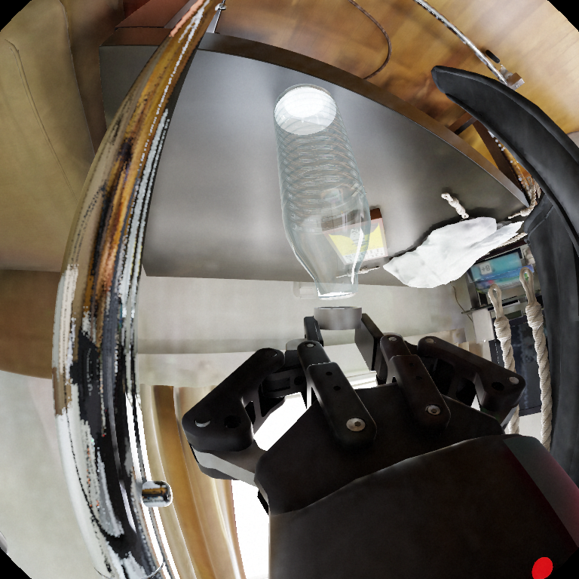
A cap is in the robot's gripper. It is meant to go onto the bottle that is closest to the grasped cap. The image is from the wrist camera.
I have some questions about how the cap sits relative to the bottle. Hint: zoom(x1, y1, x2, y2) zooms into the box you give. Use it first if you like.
zoom(280, 250, 380, 350)
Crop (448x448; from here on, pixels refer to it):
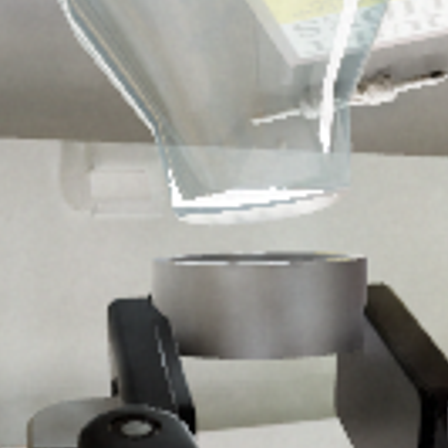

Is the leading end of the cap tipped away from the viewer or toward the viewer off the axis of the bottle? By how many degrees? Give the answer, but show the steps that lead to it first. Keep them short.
If it were straight, the cap would be seen about 79° from end-on
It's seen about 93° from end-on
Its tail end leans 93 - 79 = 14° away from the viewer, so its leading end points toward the viewer
Final answer: 14° toward
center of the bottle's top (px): [263, 201]
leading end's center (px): [259, 257]
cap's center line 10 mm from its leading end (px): [259, 330]
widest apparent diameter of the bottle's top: 182 px
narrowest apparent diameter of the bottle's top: 43 px
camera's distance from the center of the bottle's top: 16.6 cm
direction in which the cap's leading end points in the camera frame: [-0.02, -1.00, 0.02]
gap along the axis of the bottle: 7.6 mm
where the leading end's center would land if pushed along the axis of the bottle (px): [251, 203]
